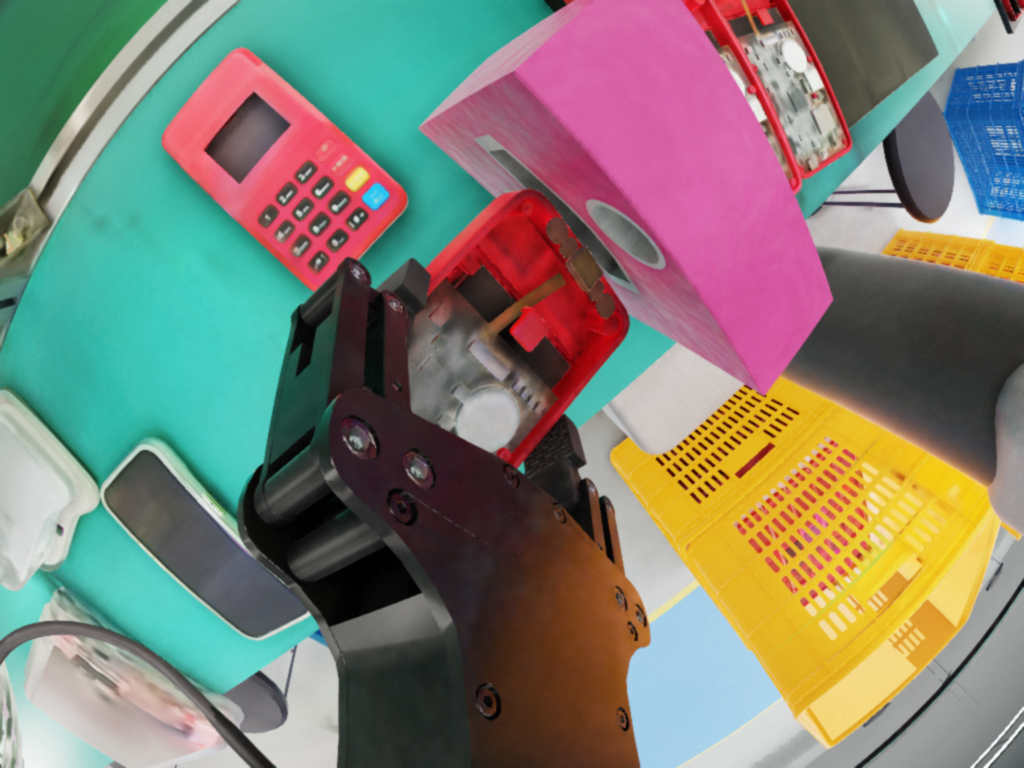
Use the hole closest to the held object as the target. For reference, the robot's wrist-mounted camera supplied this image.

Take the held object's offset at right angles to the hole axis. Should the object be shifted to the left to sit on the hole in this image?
Yes

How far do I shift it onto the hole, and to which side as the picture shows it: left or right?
11 mm to the left

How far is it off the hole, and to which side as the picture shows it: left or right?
11 mm to the right

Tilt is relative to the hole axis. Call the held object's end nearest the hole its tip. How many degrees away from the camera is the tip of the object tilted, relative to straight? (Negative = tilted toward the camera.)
14°

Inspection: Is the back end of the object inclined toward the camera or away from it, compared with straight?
The back end is inclined 14° toward the camera.
